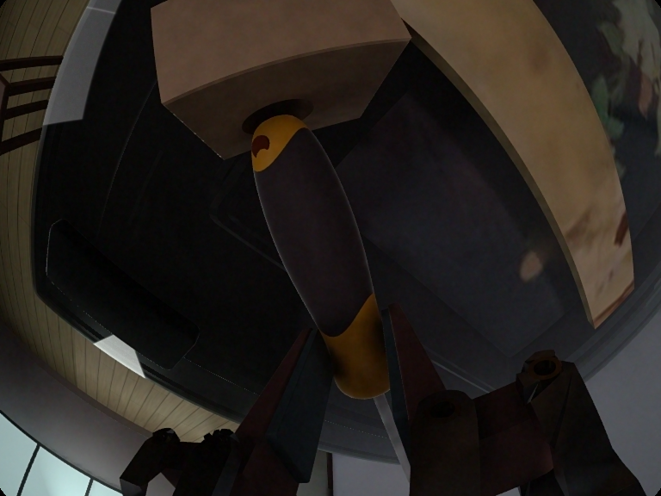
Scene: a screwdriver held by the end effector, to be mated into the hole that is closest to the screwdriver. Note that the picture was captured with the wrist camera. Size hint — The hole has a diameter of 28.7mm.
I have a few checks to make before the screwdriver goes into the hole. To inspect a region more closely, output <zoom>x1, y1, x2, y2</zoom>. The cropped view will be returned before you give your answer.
<zoom>70, 30, 480, 440</zoom>
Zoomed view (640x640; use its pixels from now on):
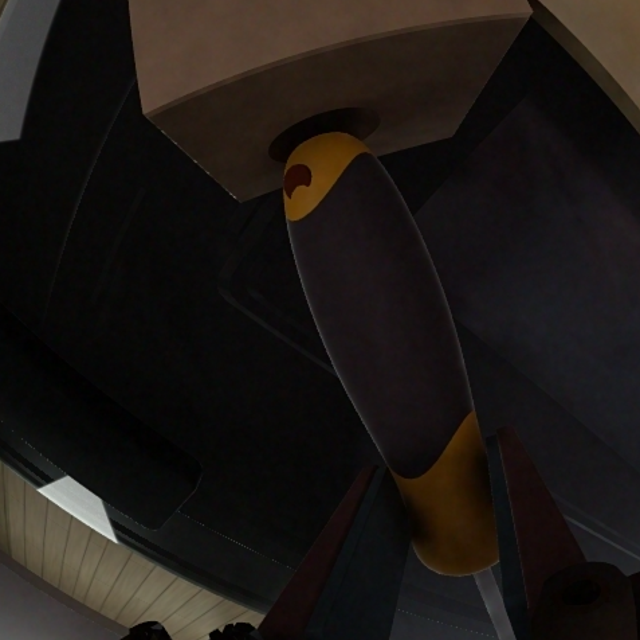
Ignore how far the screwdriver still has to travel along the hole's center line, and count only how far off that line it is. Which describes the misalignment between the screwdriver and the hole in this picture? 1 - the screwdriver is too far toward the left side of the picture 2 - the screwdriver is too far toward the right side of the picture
1
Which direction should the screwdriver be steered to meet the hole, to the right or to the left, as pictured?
It should be steered to the right.
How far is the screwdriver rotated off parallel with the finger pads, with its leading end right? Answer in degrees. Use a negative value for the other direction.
-1
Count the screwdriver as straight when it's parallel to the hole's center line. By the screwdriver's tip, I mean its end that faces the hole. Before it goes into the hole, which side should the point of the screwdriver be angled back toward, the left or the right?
It should be angled back toward the right.
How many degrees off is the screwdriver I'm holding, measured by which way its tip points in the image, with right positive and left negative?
-2°
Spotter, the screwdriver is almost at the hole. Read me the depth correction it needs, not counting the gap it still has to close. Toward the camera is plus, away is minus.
-1.8 mm
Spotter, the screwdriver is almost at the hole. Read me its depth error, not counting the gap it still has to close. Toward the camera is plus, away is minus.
+1.8 mm
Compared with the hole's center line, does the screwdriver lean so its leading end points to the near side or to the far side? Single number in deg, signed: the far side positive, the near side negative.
+1
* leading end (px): (318, 142)
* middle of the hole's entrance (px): (324, 137)
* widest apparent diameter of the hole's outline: 118 px
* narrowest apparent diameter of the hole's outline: 43 px
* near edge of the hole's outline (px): (318, 113)
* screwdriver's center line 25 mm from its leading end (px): (352, 236)
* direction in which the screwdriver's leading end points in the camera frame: [-0.35, -0.93, -0.11]
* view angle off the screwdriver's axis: 68°
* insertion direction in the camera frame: [-0.32, -0.94, -0.12]
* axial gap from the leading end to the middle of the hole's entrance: 1.5 mm
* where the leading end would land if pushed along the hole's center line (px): (316, 137)
